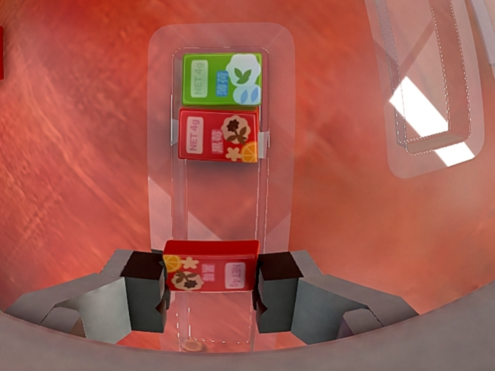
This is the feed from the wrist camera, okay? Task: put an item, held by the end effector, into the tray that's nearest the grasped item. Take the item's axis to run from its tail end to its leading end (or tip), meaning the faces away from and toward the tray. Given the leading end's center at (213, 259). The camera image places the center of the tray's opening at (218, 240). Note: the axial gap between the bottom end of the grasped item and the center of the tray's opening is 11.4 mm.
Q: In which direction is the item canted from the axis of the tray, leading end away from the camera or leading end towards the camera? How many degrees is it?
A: 14° towards

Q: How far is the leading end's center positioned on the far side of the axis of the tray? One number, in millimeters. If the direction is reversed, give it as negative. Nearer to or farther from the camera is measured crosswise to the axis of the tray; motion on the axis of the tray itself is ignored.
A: 0.8

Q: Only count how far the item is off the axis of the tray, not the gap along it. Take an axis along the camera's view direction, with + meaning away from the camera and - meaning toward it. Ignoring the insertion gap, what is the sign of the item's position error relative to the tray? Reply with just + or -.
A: +

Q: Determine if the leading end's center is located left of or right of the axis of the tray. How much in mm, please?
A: 0.1 mm left

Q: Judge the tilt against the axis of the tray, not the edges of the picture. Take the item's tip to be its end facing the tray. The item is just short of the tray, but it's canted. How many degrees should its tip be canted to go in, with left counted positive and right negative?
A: -10°

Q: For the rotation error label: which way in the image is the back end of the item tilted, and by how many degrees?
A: Right, 10°

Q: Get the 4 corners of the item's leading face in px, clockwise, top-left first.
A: (165, 237), (261, 237), (255, 276), (169, 276)

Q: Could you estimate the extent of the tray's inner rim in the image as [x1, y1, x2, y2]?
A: [173, 48, 267, 362]

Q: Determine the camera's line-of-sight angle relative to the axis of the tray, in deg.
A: 28

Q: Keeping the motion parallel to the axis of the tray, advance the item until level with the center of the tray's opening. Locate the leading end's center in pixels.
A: (217, 242)
